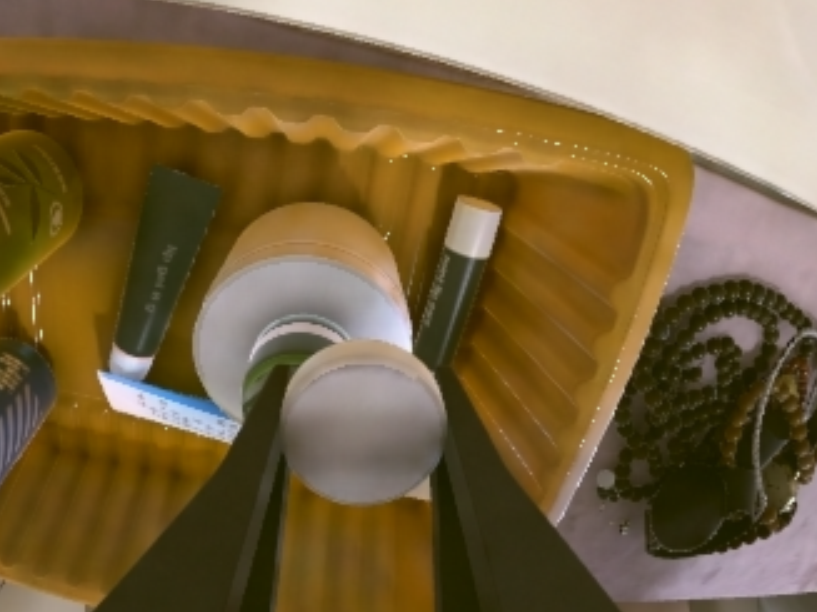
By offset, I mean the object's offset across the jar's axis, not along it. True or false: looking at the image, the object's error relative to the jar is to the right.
True

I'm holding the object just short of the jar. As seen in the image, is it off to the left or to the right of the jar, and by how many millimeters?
To the right, 13.8 mm

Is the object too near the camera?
Yes

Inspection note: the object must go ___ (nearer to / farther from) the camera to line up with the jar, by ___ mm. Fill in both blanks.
Farther from, 14.1 mm

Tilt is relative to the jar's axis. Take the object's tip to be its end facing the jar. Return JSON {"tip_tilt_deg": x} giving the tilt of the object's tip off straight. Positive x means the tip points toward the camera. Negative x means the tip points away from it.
{"tip_tilt_deg": -11}
